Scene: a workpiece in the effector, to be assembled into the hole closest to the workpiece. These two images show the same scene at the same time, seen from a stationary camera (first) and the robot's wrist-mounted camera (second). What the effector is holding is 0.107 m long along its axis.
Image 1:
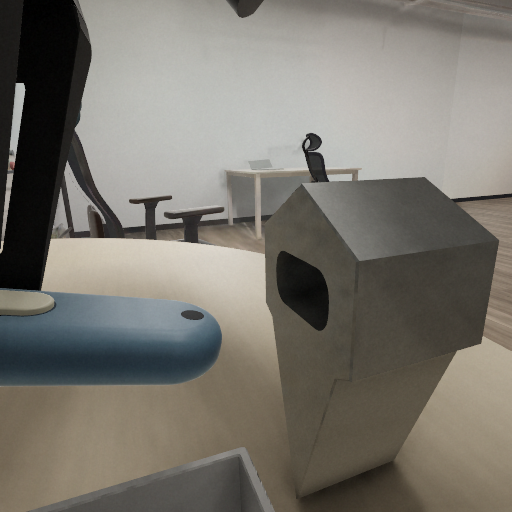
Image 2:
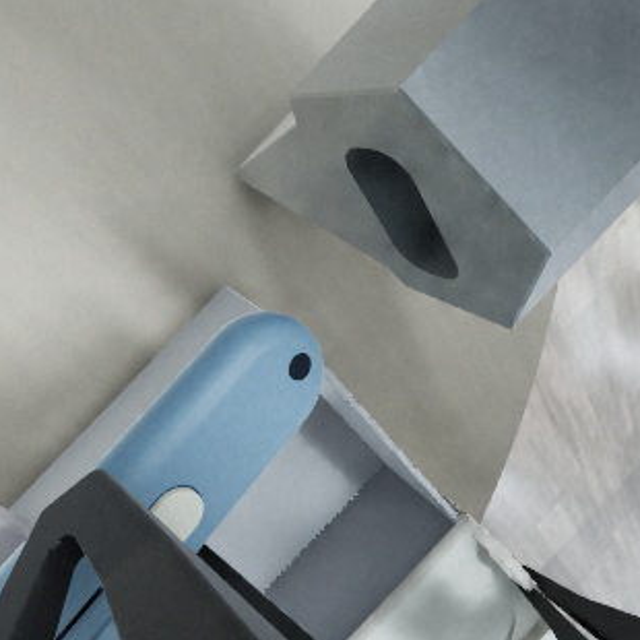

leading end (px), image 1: (220,339)
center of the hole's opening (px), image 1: (298,287)
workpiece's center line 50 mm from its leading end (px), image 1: (21,332)
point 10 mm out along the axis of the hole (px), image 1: (271,292)
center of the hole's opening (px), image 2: (403,218)
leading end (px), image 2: (304,330)
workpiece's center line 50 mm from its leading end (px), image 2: (157,500)
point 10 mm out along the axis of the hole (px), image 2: (370,253)
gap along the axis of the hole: 30 mm
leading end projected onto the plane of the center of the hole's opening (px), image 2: (392,237)
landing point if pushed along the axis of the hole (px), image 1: (310,321)
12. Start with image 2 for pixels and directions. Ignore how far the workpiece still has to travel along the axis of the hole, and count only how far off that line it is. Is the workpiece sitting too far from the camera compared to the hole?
Yes
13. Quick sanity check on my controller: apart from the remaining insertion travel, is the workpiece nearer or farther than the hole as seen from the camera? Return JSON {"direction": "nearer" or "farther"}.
{"direction": "farther"}
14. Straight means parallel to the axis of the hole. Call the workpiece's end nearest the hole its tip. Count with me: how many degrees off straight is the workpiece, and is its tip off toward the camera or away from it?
13.2 degrees, away from the camera.
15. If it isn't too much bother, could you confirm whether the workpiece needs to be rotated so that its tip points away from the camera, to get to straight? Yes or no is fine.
No
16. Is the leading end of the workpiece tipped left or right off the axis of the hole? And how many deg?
left, 2.3 degrees
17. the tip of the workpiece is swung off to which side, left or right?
left
